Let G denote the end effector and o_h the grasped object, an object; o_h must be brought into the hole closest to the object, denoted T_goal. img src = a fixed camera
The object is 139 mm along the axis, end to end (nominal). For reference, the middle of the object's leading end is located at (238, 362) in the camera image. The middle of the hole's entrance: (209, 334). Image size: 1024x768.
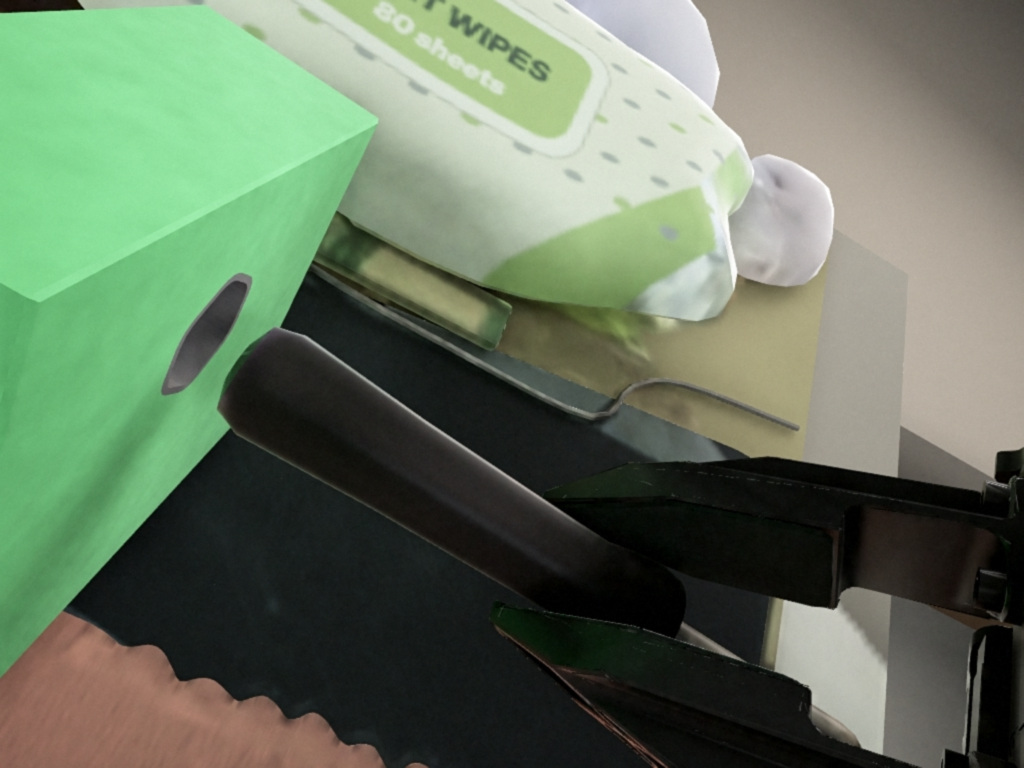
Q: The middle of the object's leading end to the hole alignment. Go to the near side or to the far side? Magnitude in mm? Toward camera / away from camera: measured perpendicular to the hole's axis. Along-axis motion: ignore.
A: far side, 2 mm
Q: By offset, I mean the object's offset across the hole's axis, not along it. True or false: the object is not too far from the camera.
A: True
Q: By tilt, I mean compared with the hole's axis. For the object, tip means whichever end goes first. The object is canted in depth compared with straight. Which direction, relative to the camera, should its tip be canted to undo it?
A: Away from the camera
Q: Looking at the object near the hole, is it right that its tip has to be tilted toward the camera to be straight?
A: No
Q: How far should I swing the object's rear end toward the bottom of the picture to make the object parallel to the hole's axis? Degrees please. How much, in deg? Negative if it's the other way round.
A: -2.0
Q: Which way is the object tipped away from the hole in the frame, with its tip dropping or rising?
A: rising
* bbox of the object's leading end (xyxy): [208, 321, 268, 404]
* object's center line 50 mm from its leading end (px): (494, 523)
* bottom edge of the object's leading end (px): (209, 405)
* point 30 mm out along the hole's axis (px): (372, 429)
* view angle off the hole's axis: 76.6 degrees
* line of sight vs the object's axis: 83.5 degrees
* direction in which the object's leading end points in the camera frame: [-0.81, -0.55, -0.20]
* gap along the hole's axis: 7 mm
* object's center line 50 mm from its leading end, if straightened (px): (504, 517)
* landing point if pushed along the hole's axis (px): (201, 341)
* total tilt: 4.5 degrees
